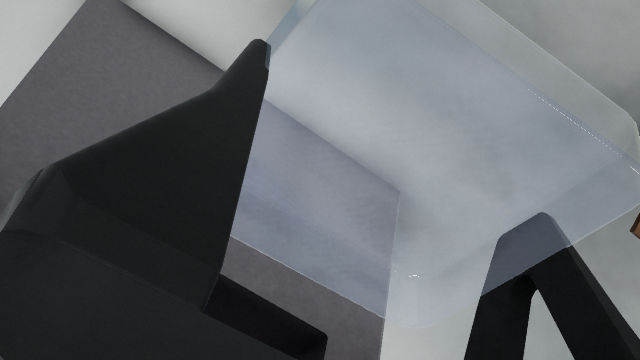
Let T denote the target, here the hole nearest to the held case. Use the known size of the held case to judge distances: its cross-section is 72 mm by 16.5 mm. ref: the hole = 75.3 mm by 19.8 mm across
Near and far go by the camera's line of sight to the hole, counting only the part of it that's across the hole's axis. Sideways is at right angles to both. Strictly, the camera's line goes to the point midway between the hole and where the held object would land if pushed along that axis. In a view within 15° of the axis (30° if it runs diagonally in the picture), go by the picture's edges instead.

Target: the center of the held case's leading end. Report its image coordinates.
x=302, y=246
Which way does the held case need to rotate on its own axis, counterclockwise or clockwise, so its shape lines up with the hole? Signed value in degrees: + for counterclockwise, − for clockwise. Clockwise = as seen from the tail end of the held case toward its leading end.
-1
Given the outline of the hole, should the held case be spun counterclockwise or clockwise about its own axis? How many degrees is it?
1 deg clockwise
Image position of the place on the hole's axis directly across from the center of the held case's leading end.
x=256, y=257
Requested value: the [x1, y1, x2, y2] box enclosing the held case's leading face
[173, 156, 409, 332]
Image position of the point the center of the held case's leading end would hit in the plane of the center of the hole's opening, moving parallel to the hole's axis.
x=248, y=288
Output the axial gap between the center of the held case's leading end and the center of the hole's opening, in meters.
0.025
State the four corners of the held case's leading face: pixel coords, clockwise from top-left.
x=195, y=156, x=409, y=278, x=405, y=332, x=173, y=208
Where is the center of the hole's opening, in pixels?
x=202, y=300
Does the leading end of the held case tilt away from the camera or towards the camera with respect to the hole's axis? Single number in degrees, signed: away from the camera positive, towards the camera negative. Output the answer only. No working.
1
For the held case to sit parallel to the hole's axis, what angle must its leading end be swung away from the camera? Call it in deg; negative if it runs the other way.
-1
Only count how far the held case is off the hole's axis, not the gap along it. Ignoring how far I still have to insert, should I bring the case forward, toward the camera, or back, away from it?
I should bring it forward.
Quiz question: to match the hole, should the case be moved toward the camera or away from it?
Toward it
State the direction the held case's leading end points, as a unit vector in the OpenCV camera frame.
[-0.55, 0.52, 0.65]
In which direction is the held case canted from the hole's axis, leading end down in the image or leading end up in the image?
Down
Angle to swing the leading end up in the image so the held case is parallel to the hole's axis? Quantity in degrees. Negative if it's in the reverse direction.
2
